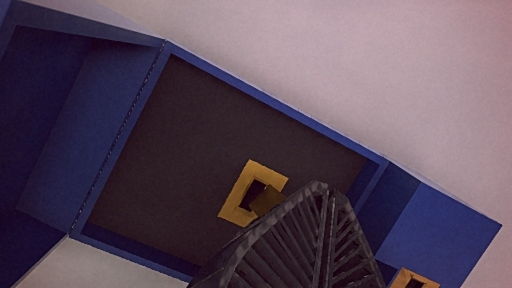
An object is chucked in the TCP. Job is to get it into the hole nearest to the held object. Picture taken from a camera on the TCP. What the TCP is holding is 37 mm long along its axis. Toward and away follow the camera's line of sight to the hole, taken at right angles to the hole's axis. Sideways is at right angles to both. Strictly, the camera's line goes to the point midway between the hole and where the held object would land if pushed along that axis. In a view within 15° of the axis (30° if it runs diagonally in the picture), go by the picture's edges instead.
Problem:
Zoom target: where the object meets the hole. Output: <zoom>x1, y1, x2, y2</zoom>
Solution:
<zoom>210, 140, 310, 240</zoom>
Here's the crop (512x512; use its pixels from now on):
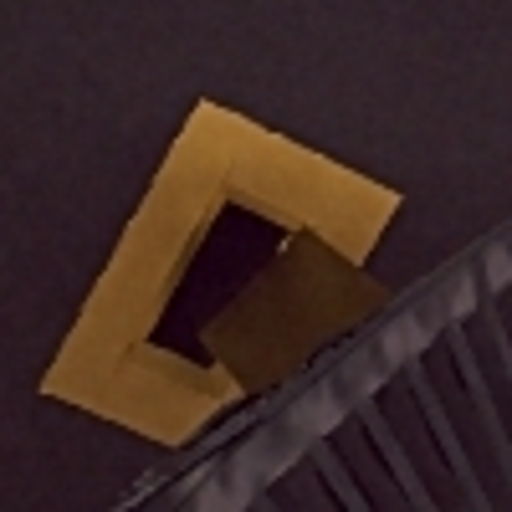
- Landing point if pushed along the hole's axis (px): [258, 275]
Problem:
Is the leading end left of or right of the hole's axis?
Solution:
Right
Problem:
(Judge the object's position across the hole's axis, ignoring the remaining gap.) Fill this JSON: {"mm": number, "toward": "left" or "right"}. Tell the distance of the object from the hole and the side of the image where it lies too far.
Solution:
{"mm": 3.2, "toward": "right"}
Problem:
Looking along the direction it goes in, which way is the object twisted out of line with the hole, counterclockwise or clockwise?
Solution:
It's twisted 19° clockwise out of line.
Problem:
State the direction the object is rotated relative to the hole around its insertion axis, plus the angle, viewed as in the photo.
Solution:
clockwise, 19°
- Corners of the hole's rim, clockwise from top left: [224, 189], [311, 231], [217, 393], [130, 353]
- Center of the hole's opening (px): [220, 292]
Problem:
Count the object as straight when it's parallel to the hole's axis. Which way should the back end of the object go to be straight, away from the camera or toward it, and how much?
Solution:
Away from the camera, 5 degrees.
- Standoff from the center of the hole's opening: 4.9 mm
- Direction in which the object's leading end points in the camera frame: [-0.25, -0.13, 0.96]
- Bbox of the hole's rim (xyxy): [130, 189, 311, 393]
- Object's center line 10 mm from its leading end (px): [308, 336]
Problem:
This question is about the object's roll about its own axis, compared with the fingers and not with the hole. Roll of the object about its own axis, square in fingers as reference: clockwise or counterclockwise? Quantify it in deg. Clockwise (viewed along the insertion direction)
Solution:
Clockwise, 18°
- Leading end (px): [270, 300]
